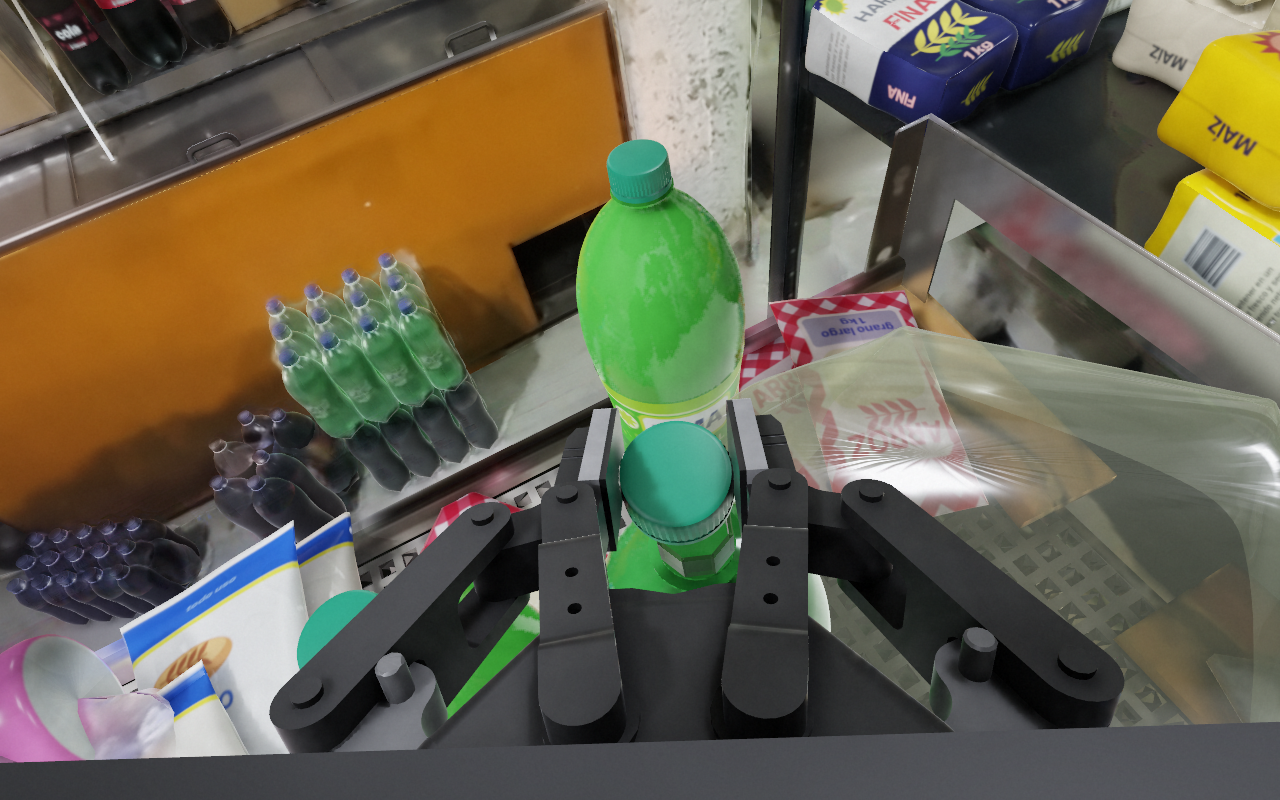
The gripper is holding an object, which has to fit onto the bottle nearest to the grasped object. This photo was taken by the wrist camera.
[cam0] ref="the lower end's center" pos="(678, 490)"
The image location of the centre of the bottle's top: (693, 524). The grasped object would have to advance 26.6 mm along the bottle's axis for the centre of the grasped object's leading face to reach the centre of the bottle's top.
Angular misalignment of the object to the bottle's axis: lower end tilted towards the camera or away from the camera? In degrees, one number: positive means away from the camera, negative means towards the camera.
10

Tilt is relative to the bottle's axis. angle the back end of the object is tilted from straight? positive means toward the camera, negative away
+10°

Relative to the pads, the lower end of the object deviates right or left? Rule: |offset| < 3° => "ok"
ok

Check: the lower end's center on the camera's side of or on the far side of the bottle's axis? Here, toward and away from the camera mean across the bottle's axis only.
Camera's side

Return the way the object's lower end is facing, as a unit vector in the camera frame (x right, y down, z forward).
[0.11, 0.44, 0.89]

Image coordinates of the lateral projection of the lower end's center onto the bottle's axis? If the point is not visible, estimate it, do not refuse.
(686, 483)

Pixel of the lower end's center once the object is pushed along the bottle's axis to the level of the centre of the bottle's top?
(686, 530)

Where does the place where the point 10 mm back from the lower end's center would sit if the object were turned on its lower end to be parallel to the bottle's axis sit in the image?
(675, 473)
